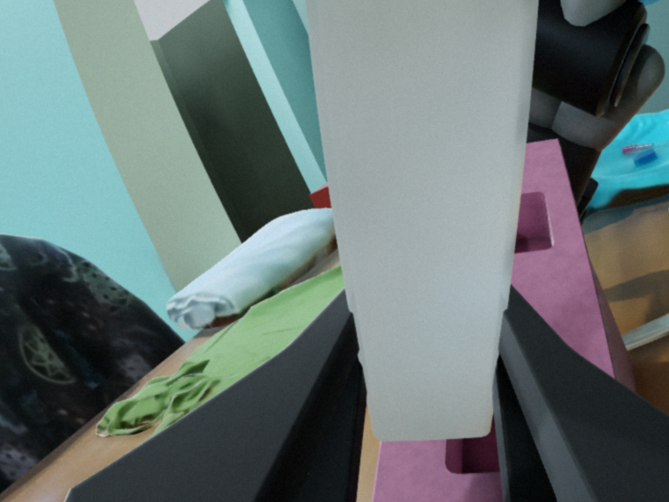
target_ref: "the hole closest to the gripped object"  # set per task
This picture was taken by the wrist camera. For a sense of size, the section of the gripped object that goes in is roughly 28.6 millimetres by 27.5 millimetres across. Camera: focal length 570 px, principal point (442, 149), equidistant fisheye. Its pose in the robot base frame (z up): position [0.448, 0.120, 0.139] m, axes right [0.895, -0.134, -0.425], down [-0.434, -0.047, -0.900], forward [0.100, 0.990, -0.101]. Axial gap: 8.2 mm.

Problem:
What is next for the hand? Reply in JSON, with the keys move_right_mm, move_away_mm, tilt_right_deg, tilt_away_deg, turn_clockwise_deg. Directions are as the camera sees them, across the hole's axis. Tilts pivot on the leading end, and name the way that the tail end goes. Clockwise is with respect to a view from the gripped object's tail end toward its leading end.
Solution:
{"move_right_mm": 18.4, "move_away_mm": -7.7, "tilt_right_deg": -10, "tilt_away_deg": 7, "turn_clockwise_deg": 7}
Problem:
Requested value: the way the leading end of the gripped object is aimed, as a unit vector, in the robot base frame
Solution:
[-0.30, 0.51, -0.80]
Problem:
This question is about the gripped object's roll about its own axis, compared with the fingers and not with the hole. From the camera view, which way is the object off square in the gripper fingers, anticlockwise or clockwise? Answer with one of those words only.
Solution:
anticlockwise
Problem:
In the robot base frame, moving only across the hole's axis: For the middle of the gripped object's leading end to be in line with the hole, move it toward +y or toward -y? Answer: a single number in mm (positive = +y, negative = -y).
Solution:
-8
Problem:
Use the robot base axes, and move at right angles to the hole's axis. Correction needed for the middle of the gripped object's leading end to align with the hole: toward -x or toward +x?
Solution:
+x
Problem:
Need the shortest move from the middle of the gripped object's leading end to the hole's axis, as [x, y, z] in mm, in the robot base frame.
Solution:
[17.3, -7.7, -6.2]
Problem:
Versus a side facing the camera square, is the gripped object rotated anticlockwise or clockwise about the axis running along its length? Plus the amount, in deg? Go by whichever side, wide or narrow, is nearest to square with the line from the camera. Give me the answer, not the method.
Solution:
Anticlockwise, 2°
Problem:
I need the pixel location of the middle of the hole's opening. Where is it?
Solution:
(513, 412)
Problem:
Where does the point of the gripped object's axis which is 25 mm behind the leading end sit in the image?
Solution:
(426, 331)
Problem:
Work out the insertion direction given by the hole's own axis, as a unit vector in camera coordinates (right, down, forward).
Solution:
[0.20, 0.85, 0.48]
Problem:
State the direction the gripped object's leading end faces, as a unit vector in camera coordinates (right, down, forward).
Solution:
[0.00, 0.83, 0.56]
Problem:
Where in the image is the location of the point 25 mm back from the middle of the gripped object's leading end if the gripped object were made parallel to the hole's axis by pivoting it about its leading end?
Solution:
(403, 325)
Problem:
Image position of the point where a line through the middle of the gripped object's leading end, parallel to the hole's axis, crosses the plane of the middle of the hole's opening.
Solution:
(435, 410)
